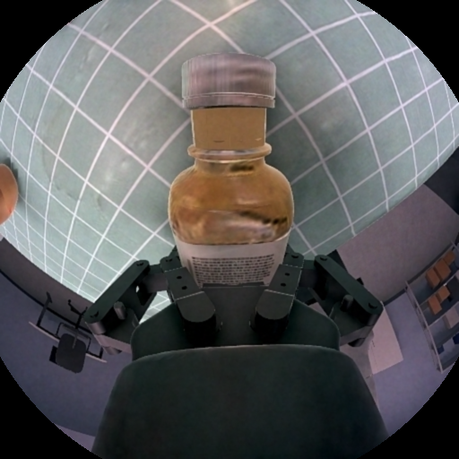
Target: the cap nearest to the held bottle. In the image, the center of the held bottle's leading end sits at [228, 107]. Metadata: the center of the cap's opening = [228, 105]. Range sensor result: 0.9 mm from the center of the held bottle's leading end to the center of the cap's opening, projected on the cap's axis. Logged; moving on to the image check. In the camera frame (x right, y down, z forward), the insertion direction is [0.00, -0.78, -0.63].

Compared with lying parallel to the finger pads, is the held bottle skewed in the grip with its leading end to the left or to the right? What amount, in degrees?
0°

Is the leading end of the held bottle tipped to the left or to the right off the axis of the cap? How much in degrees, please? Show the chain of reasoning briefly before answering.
Leading end at [228, 107]
50 mm back along its center line: [230, 198]
If it were straight, that would be at [228, 197]
The difference has a component of 2.0 px to the right
At about 1.75 px/mm, that's 2.0 / 1.75 = 1.1 mm
Its rear end leans asin(1.1 / 50) = 1° that way, so its leading end points to the left
Final answer: left, 1°

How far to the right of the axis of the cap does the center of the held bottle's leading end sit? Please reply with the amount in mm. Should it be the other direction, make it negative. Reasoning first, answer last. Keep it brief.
Leading end at [228, 107], cap at [228, 105]
Gap along the axis ≈ 0.9 mm
Pushed straight in, it lands at [228, 105]
Its miss has a component of 0.2 px to the left
Scale that way ≈ 2.17 px/mm
Offset = 0.2 / 2.17 = 0.1 mm
Final answer: -0.1

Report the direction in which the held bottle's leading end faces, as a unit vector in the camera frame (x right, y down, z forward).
[-0.02, -0.78, -0.62]
